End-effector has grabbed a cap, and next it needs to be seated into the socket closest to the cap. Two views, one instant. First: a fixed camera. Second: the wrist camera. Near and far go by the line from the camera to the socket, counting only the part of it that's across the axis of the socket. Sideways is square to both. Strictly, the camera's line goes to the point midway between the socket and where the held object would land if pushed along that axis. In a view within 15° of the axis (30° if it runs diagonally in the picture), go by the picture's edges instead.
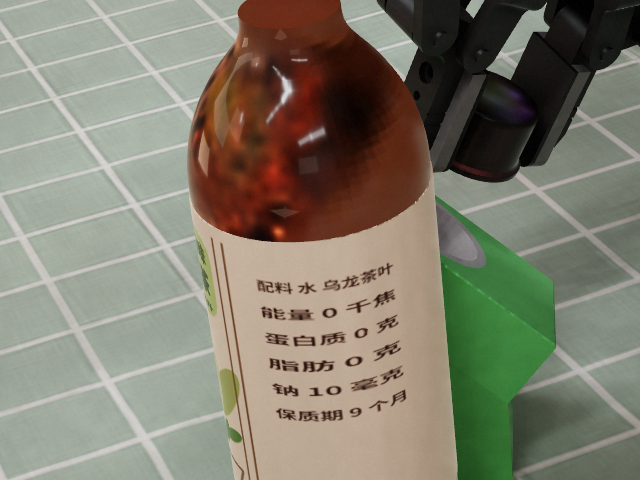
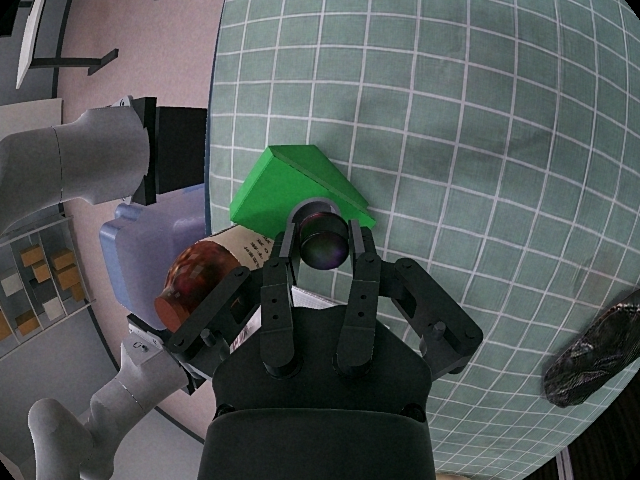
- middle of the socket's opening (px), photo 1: (431, 221)
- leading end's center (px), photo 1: (467, 149)
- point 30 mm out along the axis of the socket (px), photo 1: (490, 147)
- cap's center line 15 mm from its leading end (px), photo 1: (486, 110)
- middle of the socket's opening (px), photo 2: (314, 222)
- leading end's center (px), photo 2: (323, 233)
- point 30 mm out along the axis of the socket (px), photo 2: (327, 245)
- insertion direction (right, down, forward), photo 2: [-0.31, -0.55, 0.78]
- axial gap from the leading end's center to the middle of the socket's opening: 24.1 mm
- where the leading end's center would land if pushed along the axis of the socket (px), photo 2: (313, 215)
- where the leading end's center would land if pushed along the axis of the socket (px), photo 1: (420, 208)
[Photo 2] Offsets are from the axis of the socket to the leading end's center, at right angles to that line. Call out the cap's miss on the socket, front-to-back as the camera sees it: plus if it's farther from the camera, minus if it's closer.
-6.1 mm
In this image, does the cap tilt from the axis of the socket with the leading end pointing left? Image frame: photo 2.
no
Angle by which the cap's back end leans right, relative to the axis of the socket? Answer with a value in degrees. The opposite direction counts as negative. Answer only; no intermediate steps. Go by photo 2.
-17
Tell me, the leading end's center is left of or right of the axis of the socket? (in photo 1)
left
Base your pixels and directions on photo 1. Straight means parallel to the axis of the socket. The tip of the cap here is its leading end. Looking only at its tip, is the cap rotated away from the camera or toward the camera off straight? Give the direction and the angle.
Away from the camera, 14°
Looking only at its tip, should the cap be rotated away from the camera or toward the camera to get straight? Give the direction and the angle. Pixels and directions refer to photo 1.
Toward the camera, 14°
